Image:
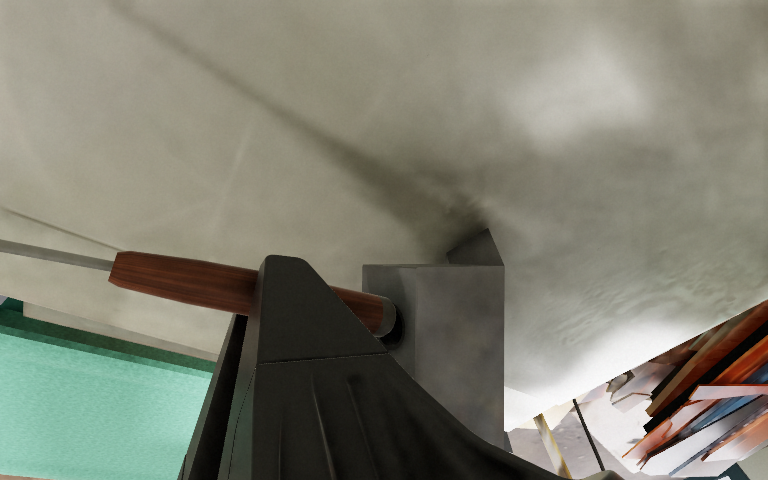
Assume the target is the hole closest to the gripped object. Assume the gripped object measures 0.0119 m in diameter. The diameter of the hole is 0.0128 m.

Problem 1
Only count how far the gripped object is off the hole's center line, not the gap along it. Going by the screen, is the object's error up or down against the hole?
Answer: The error is up on the screen.

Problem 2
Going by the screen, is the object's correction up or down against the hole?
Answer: The correction is down on the screen.

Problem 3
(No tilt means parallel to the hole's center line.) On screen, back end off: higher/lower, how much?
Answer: Higher, 14°

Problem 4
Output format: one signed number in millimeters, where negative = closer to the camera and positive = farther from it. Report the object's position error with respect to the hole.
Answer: -4.5

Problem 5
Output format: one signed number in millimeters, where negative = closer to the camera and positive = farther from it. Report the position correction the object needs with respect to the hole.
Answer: 4.5
